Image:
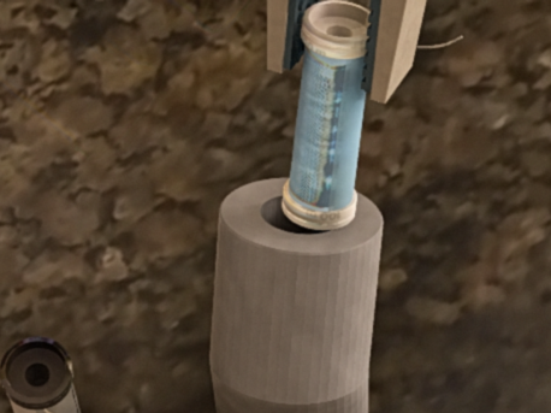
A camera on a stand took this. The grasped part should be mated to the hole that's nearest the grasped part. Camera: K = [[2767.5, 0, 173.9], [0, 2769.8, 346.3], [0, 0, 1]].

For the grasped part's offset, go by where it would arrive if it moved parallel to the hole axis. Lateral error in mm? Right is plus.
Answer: 4 mm
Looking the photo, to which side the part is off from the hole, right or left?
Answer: Right
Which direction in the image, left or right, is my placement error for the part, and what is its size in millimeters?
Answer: Right, 4 mm
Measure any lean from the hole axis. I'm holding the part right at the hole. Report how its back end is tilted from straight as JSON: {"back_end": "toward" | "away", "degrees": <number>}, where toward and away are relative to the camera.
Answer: {"back_end": "toward", "degrees": 8}
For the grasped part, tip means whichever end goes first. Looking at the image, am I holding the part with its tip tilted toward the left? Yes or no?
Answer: Yes
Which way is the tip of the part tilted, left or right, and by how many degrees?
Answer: Left, 2 degrees
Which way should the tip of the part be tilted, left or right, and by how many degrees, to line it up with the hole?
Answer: Right, 2 degrees
